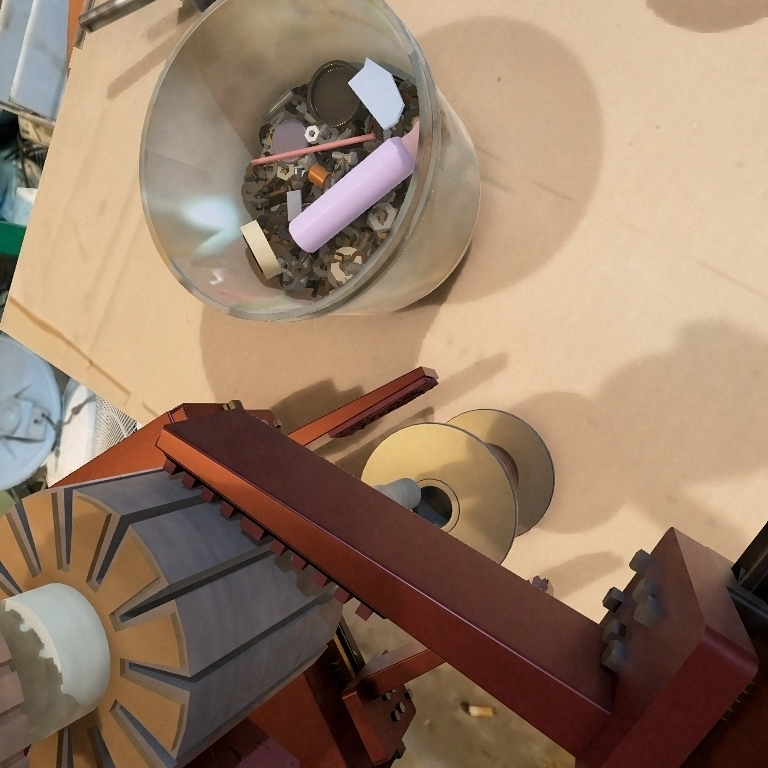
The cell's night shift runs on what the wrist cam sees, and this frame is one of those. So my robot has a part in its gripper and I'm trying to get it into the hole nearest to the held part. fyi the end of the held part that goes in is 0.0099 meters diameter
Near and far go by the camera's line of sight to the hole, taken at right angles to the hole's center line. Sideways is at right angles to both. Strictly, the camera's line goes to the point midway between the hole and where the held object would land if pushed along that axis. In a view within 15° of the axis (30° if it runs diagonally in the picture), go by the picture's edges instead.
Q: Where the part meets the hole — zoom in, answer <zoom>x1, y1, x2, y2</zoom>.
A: <zoom>340, 420, 480, 560</zoom>
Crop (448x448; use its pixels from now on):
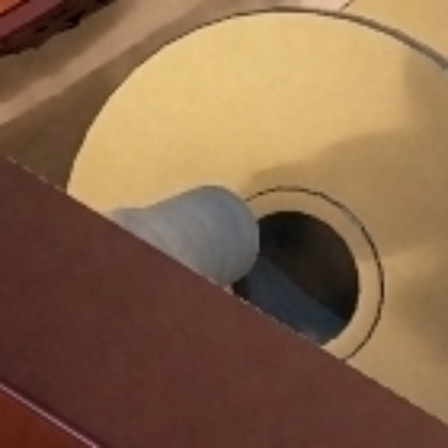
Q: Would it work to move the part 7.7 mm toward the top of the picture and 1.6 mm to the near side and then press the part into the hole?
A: Not yet. That move goes the wrong way. Move the part 7.7 mm toward the bottom of the picture and 1.6 mm to the near side. Then guide it straight in.
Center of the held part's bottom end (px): (217, 233)
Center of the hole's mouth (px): (293, 280)
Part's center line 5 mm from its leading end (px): (196, 242)
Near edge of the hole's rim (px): (348, 251)
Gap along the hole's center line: 7.2 mm
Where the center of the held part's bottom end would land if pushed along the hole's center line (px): (245, 219)
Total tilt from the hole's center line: 1°
